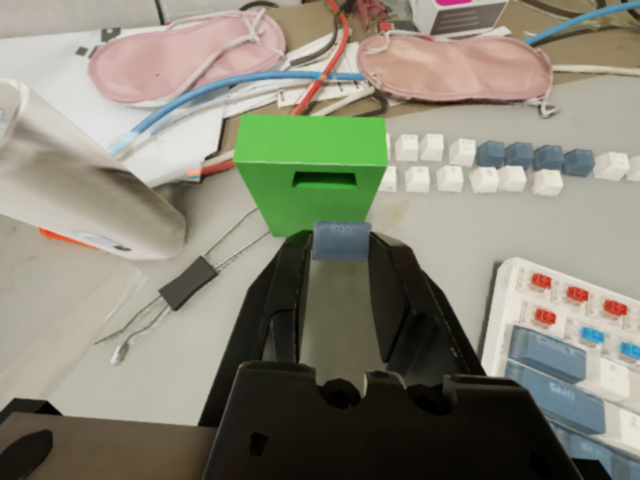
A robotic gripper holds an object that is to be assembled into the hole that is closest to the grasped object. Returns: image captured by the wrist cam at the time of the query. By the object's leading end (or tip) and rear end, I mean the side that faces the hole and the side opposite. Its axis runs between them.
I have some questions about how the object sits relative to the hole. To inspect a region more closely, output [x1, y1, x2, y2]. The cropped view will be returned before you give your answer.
[290, 130, 460, 300]
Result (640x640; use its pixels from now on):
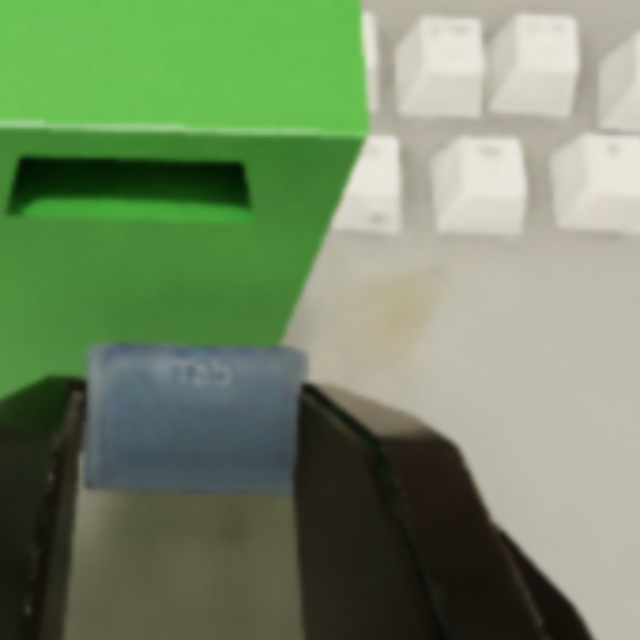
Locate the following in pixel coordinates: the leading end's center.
(199,343)
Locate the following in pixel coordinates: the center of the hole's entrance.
(130,190)
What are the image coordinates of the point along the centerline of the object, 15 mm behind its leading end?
(197,467)
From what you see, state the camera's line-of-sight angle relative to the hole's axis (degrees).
56.1°
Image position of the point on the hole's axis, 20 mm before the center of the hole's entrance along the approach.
(125,347)
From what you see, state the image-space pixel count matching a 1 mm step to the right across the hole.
8.6
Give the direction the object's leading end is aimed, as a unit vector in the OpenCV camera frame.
[0.02, -1.00, 0.04]
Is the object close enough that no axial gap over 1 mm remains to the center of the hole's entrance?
No
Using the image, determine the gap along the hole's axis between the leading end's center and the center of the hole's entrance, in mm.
15 mm
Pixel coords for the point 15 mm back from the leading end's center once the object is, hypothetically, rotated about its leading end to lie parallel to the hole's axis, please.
(199,462)
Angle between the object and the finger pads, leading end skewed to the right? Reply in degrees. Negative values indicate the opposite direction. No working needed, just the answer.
-2.0
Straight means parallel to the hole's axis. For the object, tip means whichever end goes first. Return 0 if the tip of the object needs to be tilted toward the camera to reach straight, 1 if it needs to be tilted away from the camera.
1
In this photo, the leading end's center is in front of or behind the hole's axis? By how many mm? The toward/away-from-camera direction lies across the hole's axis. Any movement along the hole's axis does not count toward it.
Behind, 10 mm
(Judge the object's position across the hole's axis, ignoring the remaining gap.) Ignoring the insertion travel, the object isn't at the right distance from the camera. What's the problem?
It's too far from the camera.
